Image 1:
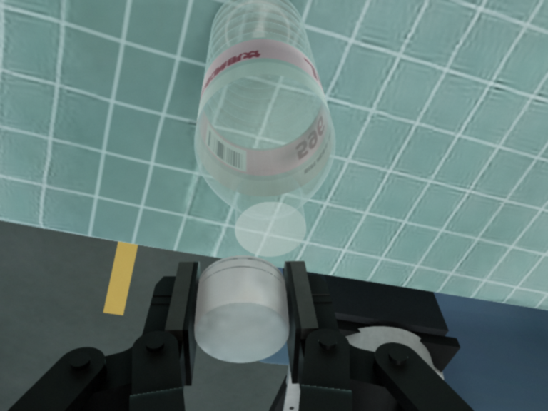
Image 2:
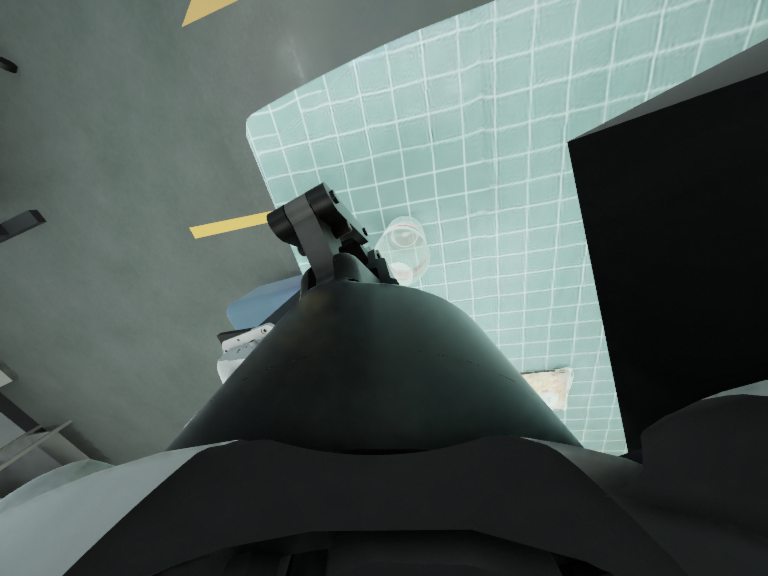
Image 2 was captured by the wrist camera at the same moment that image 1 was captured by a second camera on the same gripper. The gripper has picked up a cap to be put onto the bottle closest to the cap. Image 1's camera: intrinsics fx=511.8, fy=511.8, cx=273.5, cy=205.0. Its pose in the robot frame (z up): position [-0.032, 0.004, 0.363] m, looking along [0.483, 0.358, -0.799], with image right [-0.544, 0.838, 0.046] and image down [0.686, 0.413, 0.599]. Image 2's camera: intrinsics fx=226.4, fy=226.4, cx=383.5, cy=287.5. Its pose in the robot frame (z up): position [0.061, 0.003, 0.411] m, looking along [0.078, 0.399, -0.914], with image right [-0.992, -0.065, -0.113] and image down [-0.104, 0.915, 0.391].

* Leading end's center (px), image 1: [242, 287]
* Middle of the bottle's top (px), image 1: [270, 230]
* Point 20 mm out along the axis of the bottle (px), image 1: [273, 268]
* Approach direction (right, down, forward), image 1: [-0.05, -0.60, 0.80]
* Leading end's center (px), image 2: [378, 278]
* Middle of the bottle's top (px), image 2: [398, 276]
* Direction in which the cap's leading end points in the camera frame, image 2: [0.12, -0.39, 0.91]
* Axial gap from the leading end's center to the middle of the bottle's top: 16.7 mm
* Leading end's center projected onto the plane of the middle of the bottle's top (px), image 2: [381, 271]
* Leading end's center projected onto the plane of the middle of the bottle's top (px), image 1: [242, 255]
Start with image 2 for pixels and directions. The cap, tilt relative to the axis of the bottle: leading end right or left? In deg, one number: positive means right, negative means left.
0.1
